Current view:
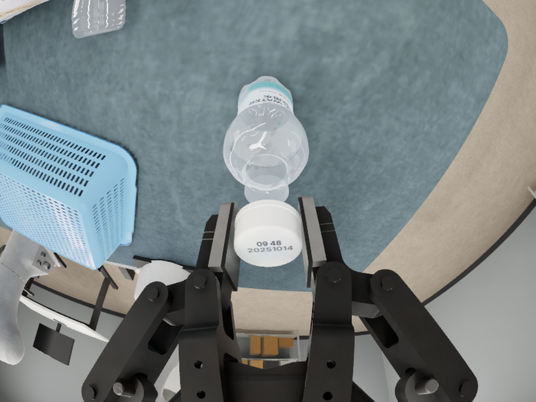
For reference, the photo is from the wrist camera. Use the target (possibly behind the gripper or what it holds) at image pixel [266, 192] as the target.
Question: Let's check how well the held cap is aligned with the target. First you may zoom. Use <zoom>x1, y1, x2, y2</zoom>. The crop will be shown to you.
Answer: <zoom>200, 150, 330, 280</zoom>
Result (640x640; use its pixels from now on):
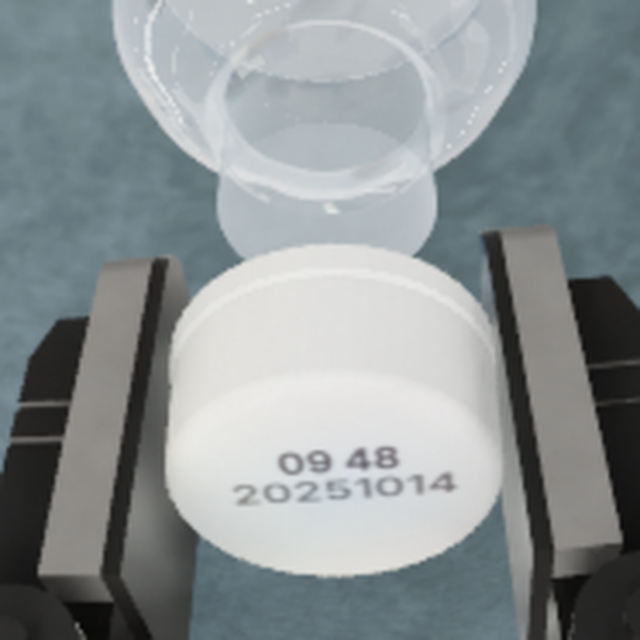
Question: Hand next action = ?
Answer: Move the held cap 4 mm farther from the camera. Then guide it straight on.
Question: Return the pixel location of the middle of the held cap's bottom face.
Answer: (333, 363)
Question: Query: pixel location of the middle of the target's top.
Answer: (327, 209)
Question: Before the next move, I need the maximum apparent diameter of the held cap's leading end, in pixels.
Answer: 325
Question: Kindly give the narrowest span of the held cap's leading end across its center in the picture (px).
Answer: 220
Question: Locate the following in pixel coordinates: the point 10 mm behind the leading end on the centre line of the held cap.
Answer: (334, 448)
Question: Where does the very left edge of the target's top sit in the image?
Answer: (216, 211)
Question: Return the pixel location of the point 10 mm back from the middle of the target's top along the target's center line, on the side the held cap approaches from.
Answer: (328, 272)
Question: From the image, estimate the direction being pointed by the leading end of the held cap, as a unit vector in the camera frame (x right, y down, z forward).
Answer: [0.00, -0.67, 0.74]
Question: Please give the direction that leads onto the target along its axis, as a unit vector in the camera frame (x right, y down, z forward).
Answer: [-0.01, -0.69, 0.72]
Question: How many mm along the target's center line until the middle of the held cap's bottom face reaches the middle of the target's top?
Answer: 27 mm
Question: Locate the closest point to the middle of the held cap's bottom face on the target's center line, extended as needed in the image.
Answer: (329, 393)
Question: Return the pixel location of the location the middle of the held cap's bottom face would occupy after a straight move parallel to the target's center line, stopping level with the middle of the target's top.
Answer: (330, 179)
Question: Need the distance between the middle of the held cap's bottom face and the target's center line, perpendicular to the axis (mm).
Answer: 4
